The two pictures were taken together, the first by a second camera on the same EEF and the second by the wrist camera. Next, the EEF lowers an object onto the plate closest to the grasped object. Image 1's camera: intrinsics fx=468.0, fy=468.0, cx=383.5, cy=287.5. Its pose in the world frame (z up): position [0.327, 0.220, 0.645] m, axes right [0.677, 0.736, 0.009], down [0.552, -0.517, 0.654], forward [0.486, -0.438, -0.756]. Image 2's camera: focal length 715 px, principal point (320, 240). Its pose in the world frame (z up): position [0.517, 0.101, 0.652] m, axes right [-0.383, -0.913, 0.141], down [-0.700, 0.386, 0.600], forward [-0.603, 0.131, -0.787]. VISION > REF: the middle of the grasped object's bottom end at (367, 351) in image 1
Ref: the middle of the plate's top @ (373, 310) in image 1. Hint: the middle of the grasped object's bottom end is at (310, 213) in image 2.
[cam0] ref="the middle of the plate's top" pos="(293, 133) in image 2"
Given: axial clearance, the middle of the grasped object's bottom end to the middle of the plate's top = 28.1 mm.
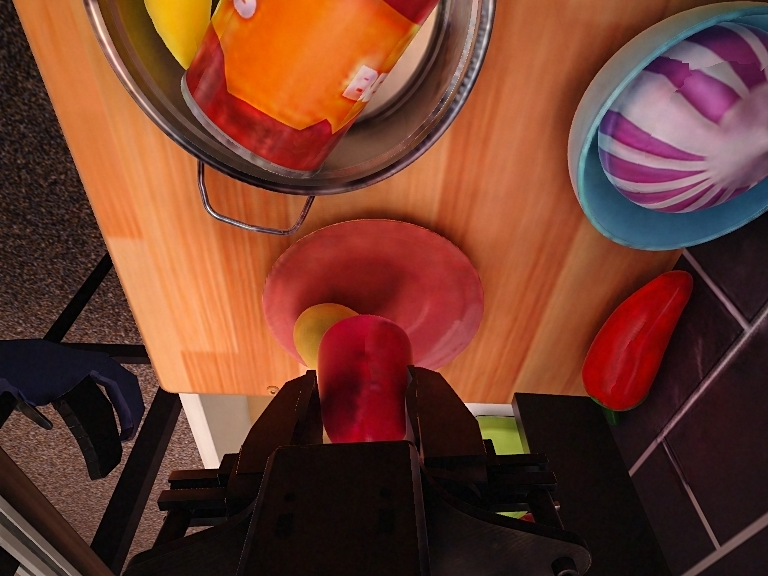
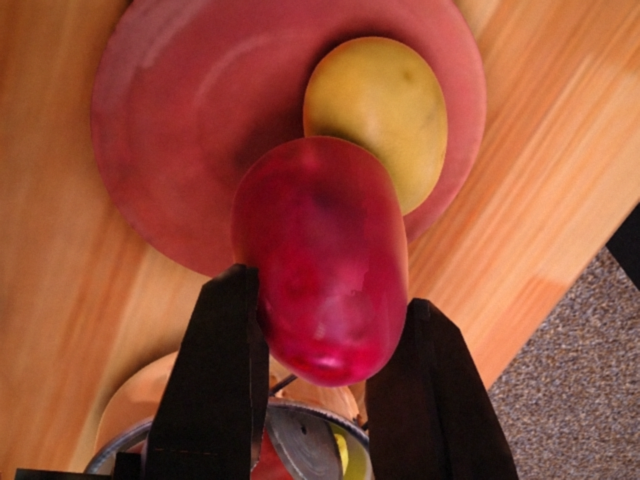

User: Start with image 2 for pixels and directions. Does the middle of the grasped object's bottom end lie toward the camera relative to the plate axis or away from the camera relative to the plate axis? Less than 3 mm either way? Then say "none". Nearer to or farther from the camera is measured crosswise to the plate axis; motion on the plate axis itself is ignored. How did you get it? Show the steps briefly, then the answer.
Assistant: Image 2: leading end at (310, 213), plate at (293, 133)
Image 1: leading end at (367, 351), plate at (373, 310)
Let g be the gap along the axis, d the offset away from image 2's camera, and s the offset to the right in image 2
s ≈ -0.4 mm
In image 2 it looks 18.0 mm out along the axis: 0.49 g + 0.87 d = 18.0
In image 1 it looks 16.2 mm out along the axis: 0.69 g - 0.62 d + 0.38 s = 16.2
Solving: g = 28.1 mm, d = 4.9 mm
Answer: Away

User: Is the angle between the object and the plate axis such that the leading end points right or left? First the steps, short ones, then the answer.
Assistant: Leading end at (310, 213)
30 mm back along its center line: (326, 306)
If it were straight, that would be at (330, 303)
The difference has a component of 5.0 px left
At about 5.25 px/mm, that's 5.0 / 5.25 = 1.0 mm
Its rear end leans asin(1.0 / 30) = 2° that way, so its leading end points right
Answer: Right

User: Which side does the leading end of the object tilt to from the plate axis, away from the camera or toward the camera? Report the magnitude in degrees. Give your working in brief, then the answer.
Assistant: If it were straight, the object would be seen about 36° from end-on
It's seen about 37° from end-on
Its rear end leans 37 - 36 = 1° away from the camera, so its leading end points toward the camera
Answer: 1° toward

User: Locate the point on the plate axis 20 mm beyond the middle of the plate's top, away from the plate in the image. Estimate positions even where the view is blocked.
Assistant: (303, 176)

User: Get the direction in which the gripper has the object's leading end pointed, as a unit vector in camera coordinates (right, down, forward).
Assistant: [-0.11, -0.62, 0.78]

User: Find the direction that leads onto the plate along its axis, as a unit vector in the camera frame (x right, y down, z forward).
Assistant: [-0.14, -0.60, 0.79]

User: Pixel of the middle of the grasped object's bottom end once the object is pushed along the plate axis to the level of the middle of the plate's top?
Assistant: (295, 150)

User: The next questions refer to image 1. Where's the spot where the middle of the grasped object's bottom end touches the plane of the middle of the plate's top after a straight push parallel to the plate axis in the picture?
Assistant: (368, 302)

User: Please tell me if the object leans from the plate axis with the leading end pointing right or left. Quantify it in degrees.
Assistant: 1° left
